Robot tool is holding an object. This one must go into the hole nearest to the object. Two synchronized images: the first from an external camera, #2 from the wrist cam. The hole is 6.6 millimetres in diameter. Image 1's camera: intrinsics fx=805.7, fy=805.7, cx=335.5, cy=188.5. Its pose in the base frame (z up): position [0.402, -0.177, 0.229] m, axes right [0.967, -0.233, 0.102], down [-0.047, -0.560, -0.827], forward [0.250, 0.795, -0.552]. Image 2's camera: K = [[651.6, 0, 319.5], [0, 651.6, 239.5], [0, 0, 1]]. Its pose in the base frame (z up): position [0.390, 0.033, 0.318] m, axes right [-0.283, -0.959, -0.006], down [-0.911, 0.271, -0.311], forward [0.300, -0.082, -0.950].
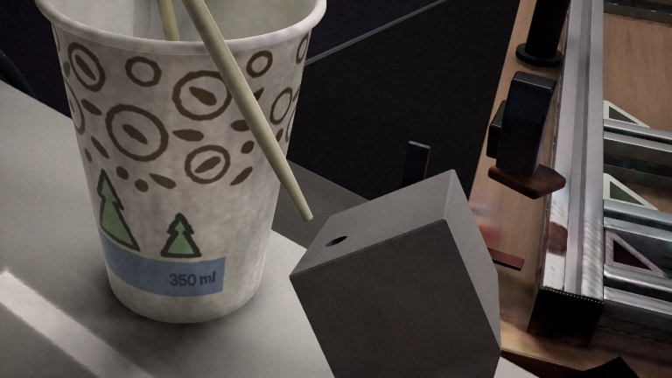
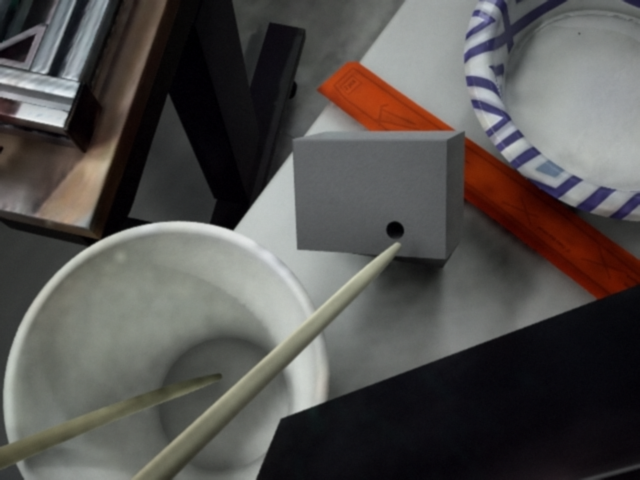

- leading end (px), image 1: (309, 220)
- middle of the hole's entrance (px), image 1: (336, 241)
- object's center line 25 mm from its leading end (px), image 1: (265, 136)
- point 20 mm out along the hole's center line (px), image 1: (305, 173)
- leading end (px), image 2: (398, 245)
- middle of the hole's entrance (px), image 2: (395, 230)
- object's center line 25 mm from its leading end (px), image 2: (371, 271)
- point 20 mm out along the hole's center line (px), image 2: (379, 243)
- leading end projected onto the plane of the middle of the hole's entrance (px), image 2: (404, 240)
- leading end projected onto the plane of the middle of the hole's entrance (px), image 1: (322, 249)

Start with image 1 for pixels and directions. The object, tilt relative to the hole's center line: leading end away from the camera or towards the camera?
towards

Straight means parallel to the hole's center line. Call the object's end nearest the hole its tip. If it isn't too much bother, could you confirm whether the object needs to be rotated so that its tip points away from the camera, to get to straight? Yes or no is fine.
Yes

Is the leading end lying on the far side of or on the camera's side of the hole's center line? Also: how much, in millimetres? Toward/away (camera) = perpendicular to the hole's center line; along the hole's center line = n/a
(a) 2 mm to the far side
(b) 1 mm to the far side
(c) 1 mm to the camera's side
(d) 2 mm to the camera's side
d

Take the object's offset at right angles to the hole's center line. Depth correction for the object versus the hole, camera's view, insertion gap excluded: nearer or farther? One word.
farther

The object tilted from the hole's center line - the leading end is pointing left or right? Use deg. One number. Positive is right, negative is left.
4

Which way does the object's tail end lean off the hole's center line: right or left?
left

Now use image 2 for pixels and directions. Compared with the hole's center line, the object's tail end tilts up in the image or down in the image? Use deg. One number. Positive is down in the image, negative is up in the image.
5

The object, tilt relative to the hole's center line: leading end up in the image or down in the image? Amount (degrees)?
5° up

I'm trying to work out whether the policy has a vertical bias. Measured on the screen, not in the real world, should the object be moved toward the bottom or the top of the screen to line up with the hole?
Top

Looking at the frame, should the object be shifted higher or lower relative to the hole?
Higher
